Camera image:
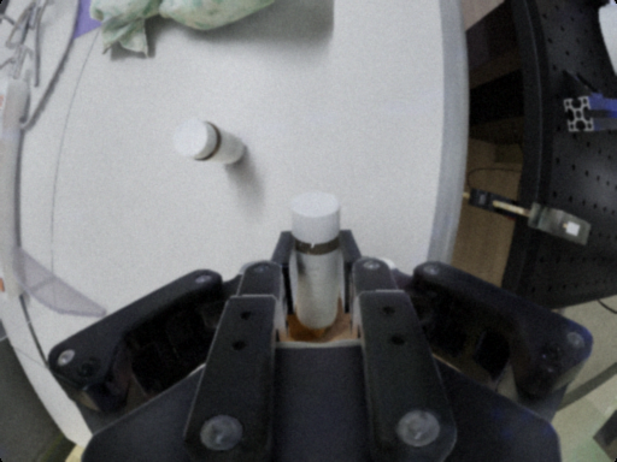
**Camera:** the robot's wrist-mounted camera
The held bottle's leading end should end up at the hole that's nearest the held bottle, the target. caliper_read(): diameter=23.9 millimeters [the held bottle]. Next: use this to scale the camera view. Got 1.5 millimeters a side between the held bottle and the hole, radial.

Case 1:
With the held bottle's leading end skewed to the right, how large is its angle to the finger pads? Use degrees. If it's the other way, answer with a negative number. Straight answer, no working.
-1

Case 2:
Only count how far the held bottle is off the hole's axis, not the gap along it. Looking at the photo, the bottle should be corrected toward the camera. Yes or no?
Yes

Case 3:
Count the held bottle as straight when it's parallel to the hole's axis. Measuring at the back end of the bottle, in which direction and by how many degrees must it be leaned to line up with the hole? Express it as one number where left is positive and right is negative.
-2°

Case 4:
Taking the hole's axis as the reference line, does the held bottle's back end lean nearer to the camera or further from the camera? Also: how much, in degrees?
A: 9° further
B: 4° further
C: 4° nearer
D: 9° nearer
B

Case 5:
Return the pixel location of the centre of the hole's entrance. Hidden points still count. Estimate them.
x=304, y=321

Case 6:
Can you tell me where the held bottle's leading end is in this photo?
x=316, y=315

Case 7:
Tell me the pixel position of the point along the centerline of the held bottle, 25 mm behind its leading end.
x=316, y=288

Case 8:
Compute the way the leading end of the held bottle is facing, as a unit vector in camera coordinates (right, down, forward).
[0.03, 0.81, 0.59]

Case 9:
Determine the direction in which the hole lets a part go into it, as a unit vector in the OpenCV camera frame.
[-0.01, 0.77, 0.64]

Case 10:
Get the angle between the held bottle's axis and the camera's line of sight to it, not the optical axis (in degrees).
36°

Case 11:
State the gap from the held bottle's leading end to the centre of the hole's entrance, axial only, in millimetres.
2 mm

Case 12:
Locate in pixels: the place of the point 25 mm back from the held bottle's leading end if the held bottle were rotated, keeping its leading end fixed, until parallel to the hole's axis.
x=318, y=290
